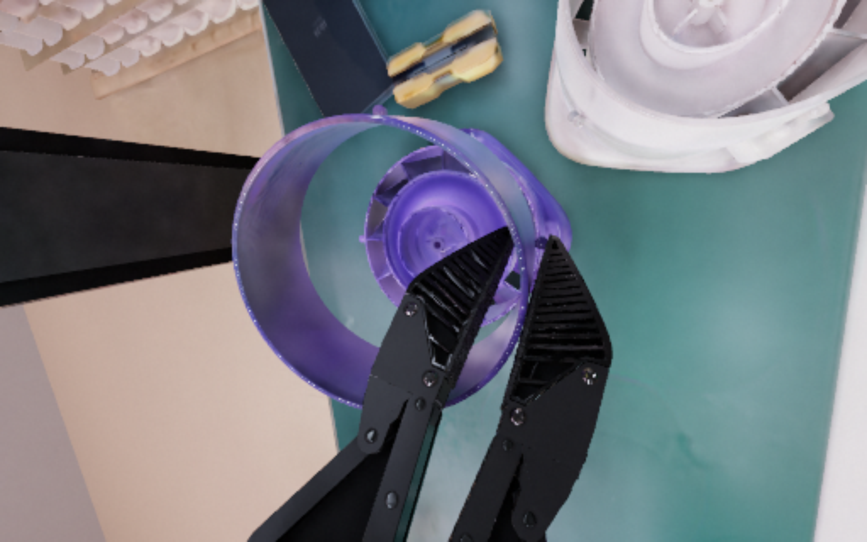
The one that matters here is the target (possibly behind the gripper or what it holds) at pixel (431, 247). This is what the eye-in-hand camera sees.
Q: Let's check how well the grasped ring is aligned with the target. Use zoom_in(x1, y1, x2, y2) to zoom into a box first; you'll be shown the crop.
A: zoom_in(120, 0, 570, 450)
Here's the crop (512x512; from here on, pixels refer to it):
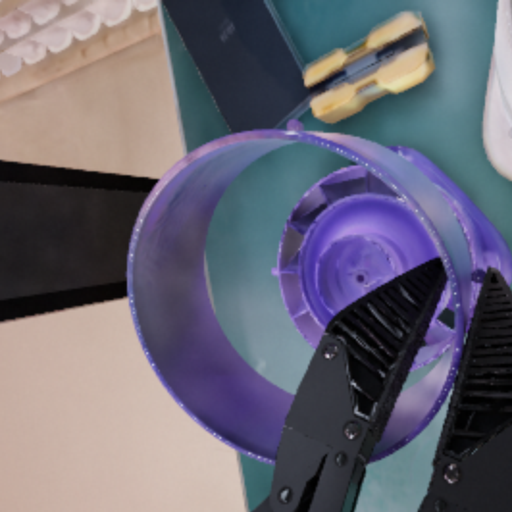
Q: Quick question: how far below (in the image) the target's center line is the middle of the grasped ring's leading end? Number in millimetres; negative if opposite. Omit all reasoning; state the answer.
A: -2.0
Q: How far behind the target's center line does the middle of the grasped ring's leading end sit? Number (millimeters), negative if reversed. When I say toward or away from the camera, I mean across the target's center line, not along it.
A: -3.5
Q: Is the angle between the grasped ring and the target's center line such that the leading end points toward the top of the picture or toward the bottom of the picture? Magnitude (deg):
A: up, 8.4°
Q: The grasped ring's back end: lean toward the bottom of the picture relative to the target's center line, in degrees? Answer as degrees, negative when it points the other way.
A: 8.4
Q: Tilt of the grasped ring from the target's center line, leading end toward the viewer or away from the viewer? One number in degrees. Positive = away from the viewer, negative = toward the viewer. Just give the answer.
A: 6.8
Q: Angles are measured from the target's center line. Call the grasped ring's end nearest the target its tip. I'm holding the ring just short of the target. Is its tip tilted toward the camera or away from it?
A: Away from the camera.
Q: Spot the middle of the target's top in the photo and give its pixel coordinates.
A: [354, 280]
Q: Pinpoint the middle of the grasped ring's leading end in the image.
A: [325, 287]
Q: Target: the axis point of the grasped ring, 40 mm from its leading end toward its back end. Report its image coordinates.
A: [290, 316]
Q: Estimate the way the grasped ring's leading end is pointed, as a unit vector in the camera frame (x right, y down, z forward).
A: [0.23, -0.31, 0.92]
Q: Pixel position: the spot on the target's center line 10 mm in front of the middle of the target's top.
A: [346, 283]
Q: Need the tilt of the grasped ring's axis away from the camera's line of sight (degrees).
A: 23.8°
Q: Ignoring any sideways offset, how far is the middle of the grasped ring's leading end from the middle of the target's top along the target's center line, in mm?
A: Unclear at this size: about 31 to 53 mm. A closer look would settle it.
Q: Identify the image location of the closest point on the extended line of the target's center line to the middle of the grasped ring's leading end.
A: [320, 293]
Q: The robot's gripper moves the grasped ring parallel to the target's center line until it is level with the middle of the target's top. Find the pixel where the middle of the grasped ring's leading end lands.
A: [358, 275]
